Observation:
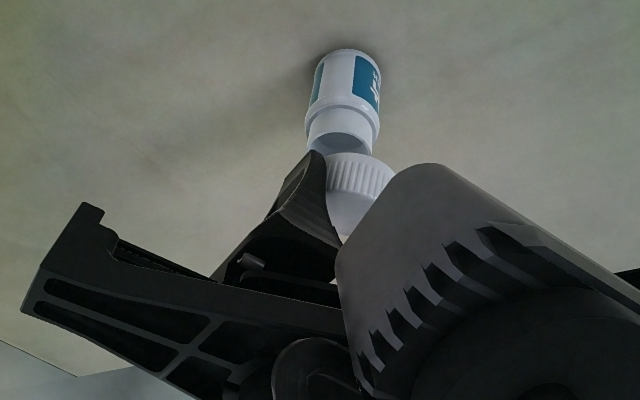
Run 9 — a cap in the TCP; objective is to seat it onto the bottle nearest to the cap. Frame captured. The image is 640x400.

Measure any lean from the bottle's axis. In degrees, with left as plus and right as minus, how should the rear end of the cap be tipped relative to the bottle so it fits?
-5.4°
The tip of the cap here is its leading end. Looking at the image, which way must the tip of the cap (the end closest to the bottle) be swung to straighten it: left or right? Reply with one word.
left
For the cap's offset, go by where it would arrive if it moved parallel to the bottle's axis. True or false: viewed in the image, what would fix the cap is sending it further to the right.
False
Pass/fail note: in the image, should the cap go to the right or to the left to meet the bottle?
To the left
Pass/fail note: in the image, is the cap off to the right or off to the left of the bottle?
Off to the right
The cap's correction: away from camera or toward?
Away from the camera.
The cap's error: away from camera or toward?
Toward the camera.
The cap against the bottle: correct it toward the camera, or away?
away
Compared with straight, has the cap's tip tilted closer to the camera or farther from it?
Closer to the camera.
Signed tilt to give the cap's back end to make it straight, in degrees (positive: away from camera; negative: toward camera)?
-10.7°
